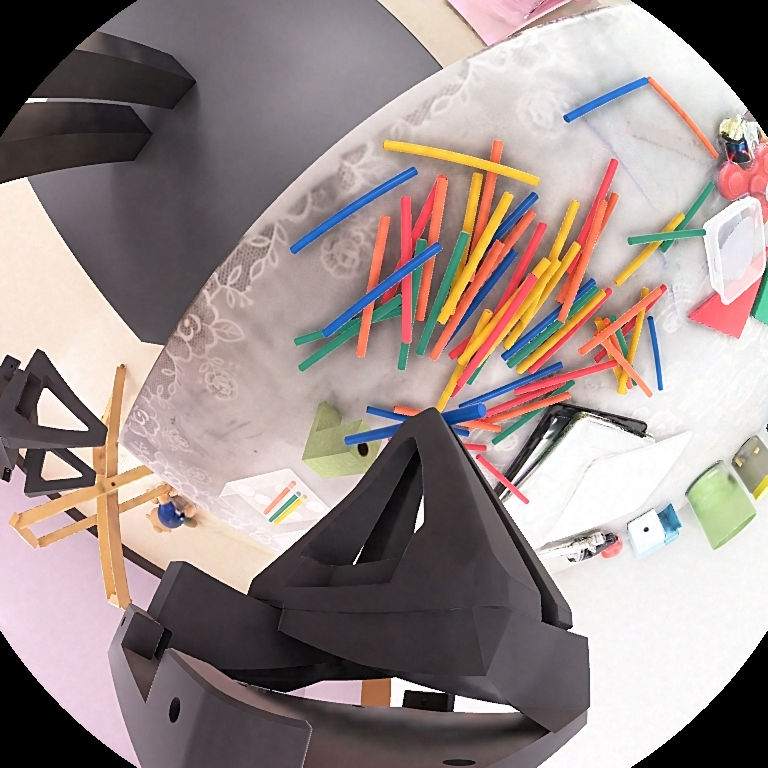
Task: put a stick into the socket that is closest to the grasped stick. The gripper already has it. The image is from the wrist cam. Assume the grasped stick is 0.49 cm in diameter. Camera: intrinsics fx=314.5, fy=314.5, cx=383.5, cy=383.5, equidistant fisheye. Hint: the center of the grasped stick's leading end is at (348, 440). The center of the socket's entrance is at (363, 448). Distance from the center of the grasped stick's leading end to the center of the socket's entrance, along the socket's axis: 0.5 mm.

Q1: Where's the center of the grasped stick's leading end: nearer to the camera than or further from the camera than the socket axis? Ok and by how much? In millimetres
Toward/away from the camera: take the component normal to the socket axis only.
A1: Nearer, 10 mm
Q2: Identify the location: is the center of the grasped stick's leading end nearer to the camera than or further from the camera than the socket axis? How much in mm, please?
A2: Nearer, 10 mm
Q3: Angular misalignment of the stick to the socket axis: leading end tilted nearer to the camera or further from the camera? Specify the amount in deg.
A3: Further, 12°
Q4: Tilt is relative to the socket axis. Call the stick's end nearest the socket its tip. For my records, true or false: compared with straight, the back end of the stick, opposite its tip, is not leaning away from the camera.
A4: True
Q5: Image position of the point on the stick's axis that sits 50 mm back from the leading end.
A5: (425, 423)
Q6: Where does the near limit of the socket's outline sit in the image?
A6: (358, 449)
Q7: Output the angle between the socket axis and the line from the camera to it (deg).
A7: 49°
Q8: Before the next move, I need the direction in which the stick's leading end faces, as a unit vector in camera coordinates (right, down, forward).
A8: [-0.64, 0.26, 0.72]
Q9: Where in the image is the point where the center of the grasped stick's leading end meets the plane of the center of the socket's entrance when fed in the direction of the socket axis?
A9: (347, 440)
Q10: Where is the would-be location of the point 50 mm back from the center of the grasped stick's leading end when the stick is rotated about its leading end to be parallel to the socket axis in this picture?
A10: (439, 419)
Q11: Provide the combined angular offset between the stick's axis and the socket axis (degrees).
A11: 12°
